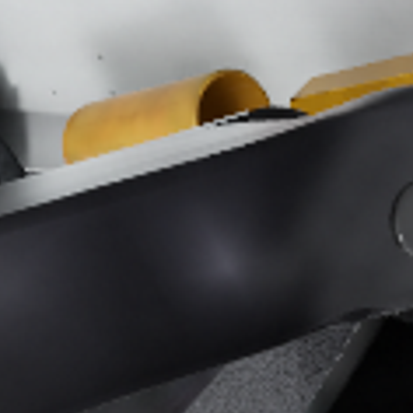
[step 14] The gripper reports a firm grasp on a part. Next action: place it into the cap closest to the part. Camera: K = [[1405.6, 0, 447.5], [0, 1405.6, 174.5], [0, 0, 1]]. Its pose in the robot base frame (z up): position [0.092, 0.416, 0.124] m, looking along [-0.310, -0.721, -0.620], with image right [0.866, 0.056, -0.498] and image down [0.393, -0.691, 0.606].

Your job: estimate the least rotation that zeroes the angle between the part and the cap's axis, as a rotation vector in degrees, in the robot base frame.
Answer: [-7, 9, -7]

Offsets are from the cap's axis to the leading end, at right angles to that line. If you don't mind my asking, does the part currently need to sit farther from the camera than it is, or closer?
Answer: closer

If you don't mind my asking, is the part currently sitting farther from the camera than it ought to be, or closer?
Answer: farther

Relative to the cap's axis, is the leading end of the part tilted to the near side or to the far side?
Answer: far side

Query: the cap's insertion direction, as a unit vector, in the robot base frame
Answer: [-0.81, -0.59, 0.00]

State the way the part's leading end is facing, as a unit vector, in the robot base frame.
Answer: [-0.72, -0.67, -0.19]
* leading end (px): [327, 121]
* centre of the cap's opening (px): [235, 119]
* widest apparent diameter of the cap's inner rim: 94 px
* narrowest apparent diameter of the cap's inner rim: 73 px
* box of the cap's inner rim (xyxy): [198, 73, 271, 166]
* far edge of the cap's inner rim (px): [271, 113]
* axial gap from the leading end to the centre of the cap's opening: 18 mm
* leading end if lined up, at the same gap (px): [313, 105]
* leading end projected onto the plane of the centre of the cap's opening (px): [248, 134]
